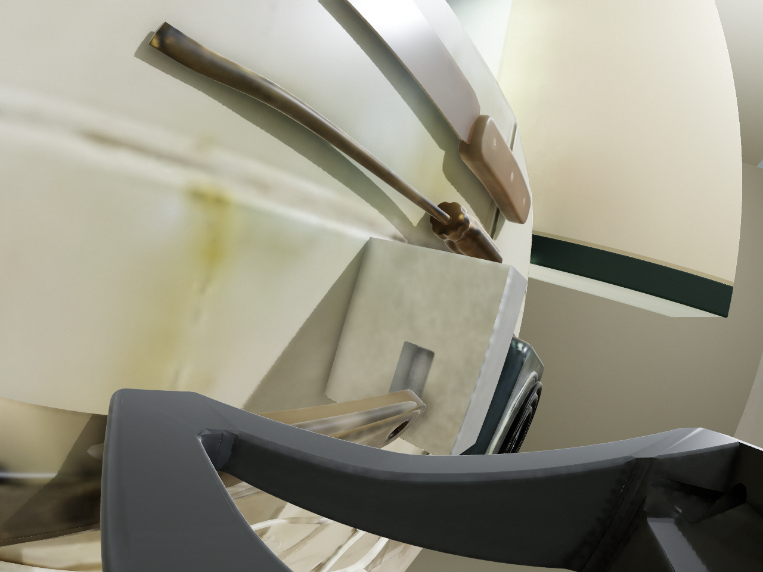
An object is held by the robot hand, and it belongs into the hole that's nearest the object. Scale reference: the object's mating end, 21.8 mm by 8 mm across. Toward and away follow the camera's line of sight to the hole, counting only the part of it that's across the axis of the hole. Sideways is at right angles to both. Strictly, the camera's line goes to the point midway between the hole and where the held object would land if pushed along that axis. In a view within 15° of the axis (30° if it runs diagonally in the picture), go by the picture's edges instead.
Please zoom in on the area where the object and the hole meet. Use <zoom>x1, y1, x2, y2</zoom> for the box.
<zoom>290, 250, 540, 500</zoom>
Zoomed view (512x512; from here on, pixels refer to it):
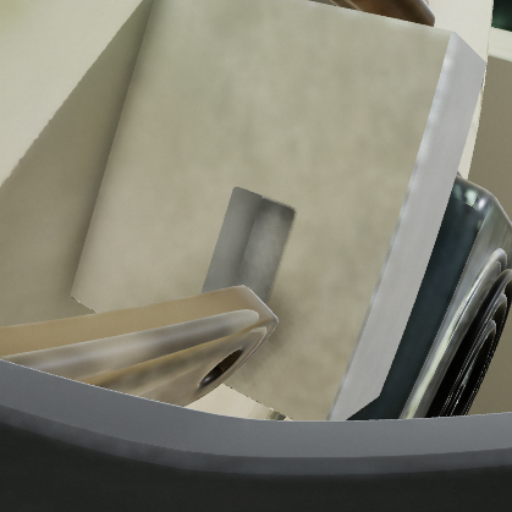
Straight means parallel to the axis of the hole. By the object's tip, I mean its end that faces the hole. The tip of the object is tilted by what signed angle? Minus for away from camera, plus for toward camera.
-6°
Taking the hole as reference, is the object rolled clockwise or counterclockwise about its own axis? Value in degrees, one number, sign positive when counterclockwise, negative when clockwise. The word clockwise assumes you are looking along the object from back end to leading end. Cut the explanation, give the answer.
-23
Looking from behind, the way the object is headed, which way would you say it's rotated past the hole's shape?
Clockwise.
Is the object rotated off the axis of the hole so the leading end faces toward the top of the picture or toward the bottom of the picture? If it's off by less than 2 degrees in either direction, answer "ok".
ok
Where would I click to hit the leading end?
(238, 339)
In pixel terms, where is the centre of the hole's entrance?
(242, 267)
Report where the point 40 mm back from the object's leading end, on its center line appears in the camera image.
(106, 374)
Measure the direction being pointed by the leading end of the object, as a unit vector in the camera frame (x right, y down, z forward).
[0.47, 0.21, 0.86]
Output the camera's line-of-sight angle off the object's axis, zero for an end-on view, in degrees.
25 degrees
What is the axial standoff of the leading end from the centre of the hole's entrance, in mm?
6 mm
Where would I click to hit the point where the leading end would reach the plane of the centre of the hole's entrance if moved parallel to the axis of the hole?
(254, 334)
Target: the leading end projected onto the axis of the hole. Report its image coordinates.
(226, 269)
